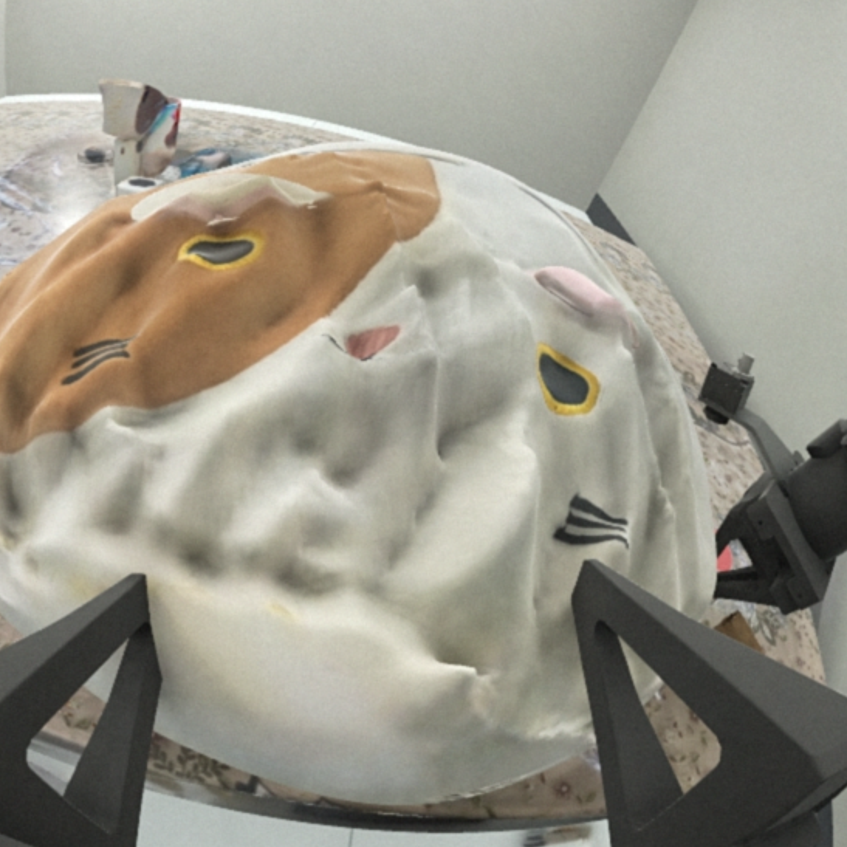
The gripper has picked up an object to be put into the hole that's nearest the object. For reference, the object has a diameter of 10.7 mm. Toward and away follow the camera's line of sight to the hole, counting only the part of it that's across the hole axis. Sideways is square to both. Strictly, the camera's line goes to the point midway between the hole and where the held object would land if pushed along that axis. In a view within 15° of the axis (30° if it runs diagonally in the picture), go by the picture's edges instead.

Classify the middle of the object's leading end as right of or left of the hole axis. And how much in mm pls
Left, 0.4 mm
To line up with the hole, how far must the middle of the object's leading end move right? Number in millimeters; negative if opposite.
0.4
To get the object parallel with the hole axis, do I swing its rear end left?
No
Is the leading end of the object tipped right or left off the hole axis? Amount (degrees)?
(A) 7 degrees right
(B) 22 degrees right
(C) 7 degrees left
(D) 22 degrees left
B
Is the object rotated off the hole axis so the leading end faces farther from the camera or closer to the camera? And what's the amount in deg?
Closer, 15 degrees
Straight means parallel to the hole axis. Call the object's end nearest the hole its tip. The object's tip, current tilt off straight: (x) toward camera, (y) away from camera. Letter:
x
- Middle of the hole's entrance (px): [728, 618]
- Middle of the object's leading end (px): [716, 599]
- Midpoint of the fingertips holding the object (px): [691, 584]
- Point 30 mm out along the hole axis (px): [706, 583]
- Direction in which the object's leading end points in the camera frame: [0.55, 0.45, -0.71]
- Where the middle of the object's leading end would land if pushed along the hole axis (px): [728, 619]
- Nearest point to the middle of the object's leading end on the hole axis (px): [716, 599]
